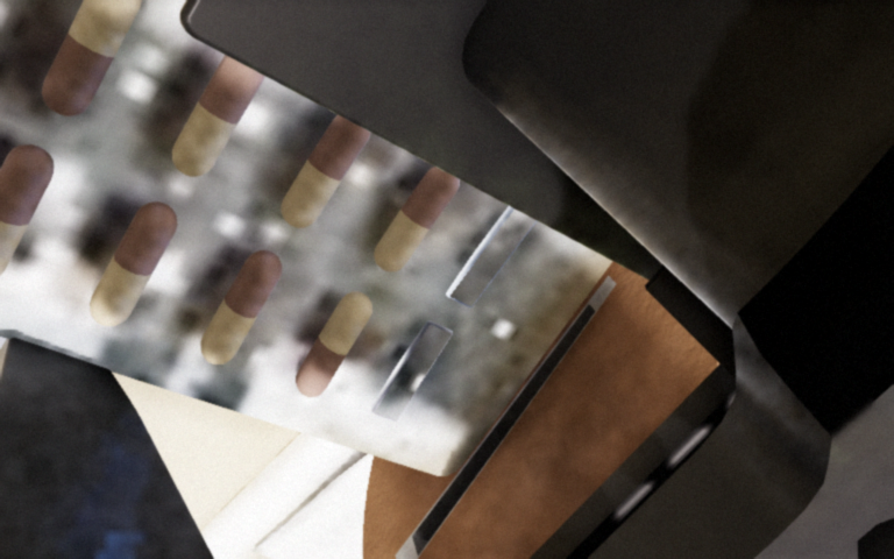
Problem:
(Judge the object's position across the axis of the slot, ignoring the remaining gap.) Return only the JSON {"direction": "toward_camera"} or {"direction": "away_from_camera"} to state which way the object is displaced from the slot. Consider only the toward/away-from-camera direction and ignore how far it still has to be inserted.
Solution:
{"direction": "toward_camera"}
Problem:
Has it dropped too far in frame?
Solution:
No
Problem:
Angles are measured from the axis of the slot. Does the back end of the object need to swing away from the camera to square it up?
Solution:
Yes
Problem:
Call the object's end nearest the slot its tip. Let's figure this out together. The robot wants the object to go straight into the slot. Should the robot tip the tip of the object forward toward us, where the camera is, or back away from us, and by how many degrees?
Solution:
Forward toward us, 4 degrees.
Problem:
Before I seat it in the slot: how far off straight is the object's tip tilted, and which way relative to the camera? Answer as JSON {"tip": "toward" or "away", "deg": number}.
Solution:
{"tip": "away", "deg": 4}
